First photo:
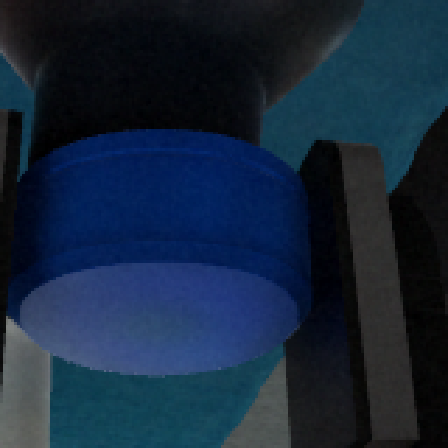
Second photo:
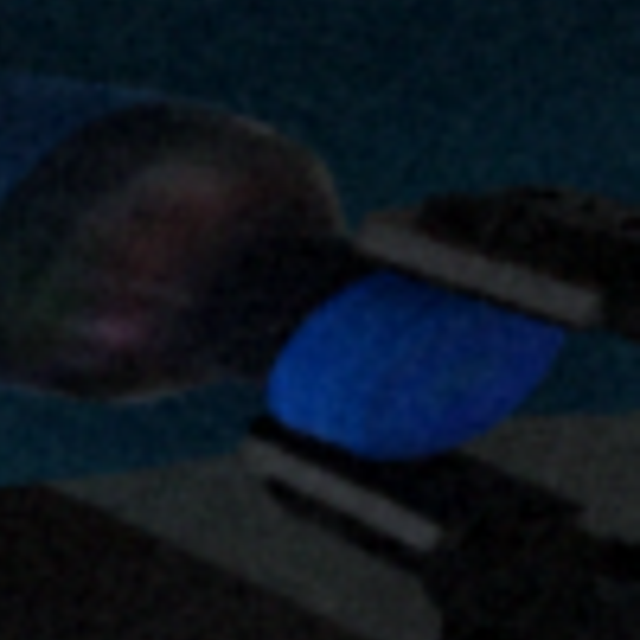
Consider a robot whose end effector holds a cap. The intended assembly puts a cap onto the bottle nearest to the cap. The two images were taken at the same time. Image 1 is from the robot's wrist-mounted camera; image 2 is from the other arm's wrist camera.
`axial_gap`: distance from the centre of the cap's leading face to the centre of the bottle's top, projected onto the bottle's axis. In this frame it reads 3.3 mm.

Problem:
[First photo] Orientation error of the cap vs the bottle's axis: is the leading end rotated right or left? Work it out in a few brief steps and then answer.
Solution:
Leading end at (159, 208)
10 mm back along its center line: (161, 284)
If it were straight, that would be at (153, 284)
The difference has a component of 7.8 px right
At about 8.95 px/mm, that's 7.8 / 8.95 = 0.9 mm
Its tail end leans asin(0.9 / 10) = 5° that way, so its leading end points left
=> Left

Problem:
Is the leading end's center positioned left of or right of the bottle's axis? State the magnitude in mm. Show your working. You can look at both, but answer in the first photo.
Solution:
Leading end at (159, 208), bottle at (140, 191)
Gap along the axis ≈ 3.3 mm
Pushed straight on, it lands at (161, 184)
Its miss has a component of 20.6 px right
Scale that way ≈ 8.42 px/mm
Offset = 20.6 / 8.42 = 2.4 mm
=> Right, 2.4 mm

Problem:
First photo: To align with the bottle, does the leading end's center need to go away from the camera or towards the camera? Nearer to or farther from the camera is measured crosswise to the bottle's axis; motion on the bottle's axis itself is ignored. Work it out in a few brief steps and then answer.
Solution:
The first photo: leading end at (159, 208), bottle at (140, 191)
The second photo: leading end at (375, 344), bottle at (348, 328)
Let g be the gap along the axis, d the offset away from the first photo's camera, and s the offset to the right in the first photo
s ≈ 2.4 mm
In the first photo it looks 1.7 mm out along the axis: 0.85 g + 0.53 d - 0.01 s = 1.7
In the second photo it looks 4.4 mm out along the axis: 0.79 g - 0.53 d + 0.29 s = 4.4
Solving: g = 3.3 mm, d = -2.1 mm
=> Away

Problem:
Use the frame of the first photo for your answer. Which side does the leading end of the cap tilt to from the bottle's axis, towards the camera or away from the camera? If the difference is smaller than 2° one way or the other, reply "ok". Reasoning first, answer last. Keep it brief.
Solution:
If it were straight, the cap would be seen about 59° from end-on
It's seen about 59° from end-on
Its tail end leans 59 - 59 = 0°
=> ok

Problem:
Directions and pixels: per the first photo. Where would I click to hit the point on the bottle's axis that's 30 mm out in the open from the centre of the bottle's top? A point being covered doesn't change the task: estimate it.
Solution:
(117, 429)

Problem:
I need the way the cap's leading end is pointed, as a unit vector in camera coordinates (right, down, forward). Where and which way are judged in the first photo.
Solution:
[-0.02, -0.83, 0.56]

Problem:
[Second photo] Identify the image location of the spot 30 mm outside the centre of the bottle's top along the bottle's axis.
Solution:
(542, 387)

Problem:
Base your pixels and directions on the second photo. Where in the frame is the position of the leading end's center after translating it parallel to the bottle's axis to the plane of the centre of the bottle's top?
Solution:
(356, 338)

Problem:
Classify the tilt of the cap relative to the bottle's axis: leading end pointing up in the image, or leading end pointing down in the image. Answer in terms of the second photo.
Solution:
Up

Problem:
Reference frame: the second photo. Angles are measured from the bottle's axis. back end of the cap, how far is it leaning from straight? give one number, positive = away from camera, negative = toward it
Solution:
+3°

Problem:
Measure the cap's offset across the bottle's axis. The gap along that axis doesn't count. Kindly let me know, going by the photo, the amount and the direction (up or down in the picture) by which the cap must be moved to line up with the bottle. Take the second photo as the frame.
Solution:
Up, 1.2 mm
